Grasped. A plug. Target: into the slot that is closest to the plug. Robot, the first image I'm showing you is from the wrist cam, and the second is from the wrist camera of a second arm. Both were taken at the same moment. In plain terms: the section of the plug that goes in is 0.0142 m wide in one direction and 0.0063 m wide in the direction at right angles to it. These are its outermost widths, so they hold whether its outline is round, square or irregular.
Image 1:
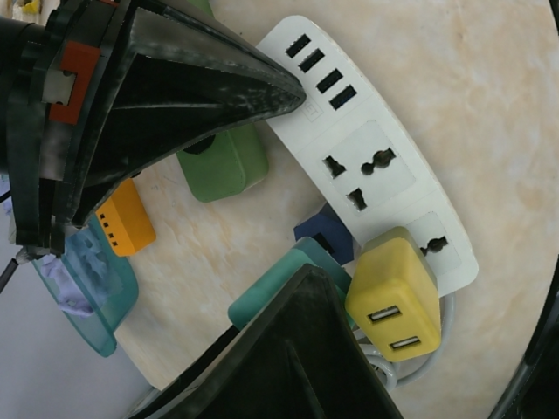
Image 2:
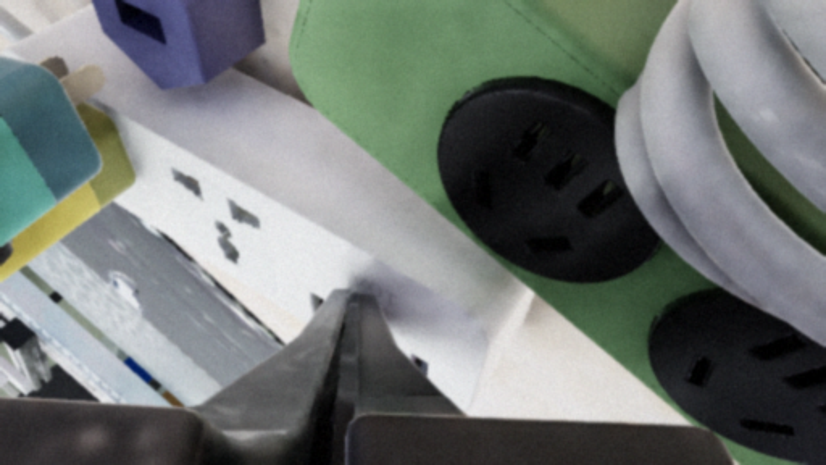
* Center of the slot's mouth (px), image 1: (323, 244)
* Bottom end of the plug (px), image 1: (334, 260)
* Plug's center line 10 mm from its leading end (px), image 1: (327, 270)
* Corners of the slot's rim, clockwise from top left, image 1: (311, 237), (320, 232), (335, 252), (326, 256)
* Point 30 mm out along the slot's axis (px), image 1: (305, 274)
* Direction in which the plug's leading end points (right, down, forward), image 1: [0.49, -0.33, 0.81]
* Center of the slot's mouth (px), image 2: (140, 20)
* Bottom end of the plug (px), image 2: (82, 67)
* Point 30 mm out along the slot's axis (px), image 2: (23, 85)
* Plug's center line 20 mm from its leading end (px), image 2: (7, 113)
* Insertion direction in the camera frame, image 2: [0.54, -0.63, 0.56]
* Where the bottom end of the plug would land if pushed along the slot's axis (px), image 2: (130, 40)
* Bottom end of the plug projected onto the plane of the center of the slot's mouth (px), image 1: (340, 247)

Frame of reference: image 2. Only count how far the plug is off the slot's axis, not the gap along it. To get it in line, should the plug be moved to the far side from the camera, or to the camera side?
To the camera side, 9.6 mm.

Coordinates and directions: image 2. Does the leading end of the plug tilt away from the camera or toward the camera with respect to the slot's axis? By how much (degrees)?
Away, 5.2 degrees

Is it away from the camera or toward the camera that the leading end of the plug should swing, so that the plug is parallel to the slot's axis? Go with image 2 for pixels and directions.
Toward

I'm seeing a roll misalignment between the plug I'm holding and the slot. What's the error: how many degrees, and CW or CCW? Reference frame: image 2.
11.7° CCW

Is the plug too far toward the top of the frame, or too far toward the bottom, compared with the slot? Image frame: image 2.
Too far toward the bottom

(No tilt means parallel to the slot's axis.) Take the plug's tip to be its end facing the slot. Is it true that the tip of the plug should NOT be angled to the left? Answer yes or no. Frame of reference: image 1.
no

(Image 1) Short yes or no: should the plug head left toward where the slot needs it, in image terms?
Yes

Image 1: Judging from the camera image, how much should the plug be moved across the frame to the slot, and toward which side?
9.3 mm toward the left
